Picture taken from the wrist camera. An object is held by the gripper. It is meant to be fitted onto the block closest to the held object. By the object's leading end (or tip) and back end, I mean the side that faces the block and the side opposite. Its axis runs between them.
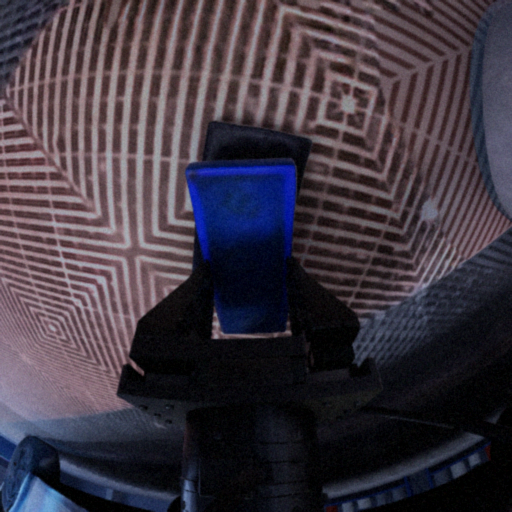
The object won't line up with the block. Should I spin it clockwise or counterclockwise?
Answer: Spin it 14° clockwise.

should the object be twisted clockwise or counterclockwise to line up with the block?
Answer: clockwise

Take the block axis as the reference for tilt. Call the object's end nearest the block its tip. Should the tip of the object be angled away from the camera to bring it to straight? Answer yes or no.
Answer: yes

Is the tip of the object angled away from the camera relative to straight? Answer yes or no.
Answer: no

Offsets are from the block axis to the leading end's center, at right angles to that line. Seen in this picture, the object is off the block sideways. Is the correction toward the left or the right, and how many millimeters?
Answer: Toward the left, 5.9 mm

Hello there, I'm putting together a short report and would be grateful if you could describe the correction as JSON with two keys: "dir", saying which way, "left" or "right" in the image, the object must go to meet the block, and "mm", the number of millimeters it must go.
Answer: {"dir": "left", "mm": 5.9}

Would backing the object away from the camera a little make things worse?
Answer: Yes

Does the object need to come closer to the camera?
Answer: Yes.

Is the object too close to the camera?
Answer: No.
